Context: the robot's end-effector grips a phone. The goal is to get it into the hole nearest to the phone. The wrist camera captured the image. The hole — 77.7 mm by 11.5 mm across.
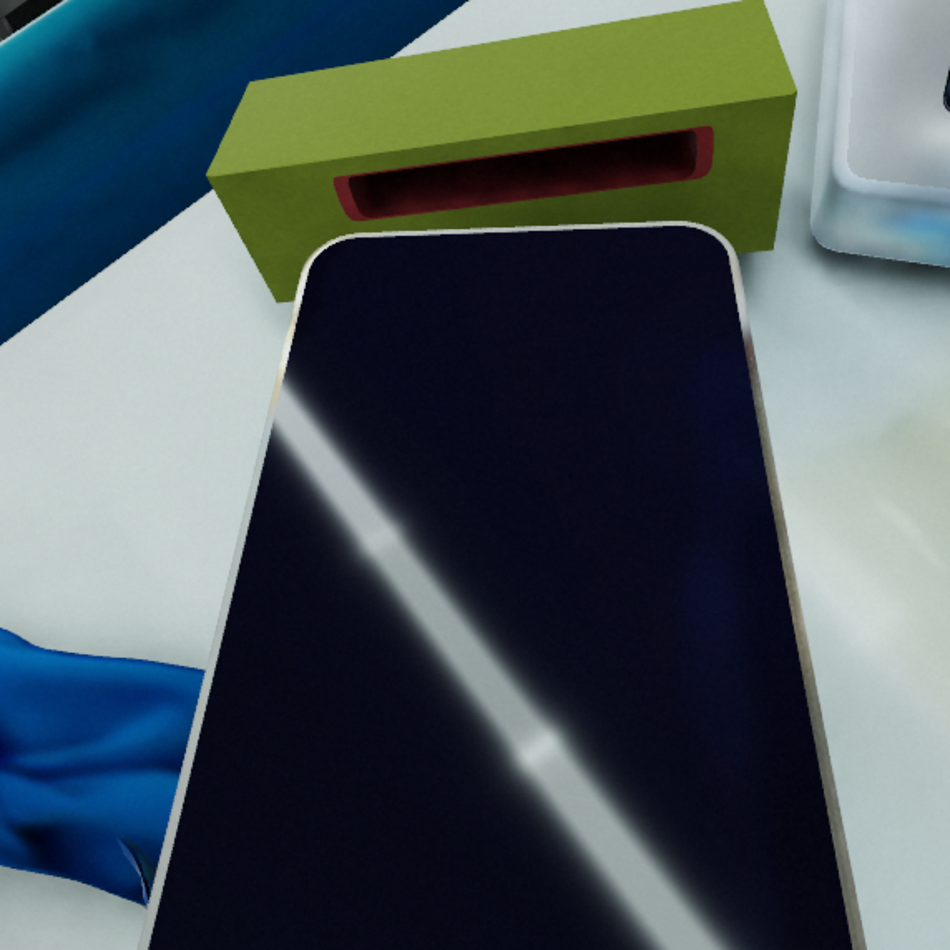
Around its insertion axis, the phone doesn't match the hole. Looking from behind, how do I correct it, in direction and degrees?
Counter-clockwise by 6°
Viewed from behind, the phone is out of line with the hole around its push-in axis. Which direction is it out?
Clockwise
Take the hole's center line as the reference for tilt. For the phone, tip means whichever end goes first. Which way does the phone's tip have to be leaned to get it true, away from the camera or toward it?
Away
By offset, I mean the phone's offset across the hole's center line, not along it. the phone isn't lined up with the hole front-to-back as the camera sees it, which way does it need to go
back, away from the camera
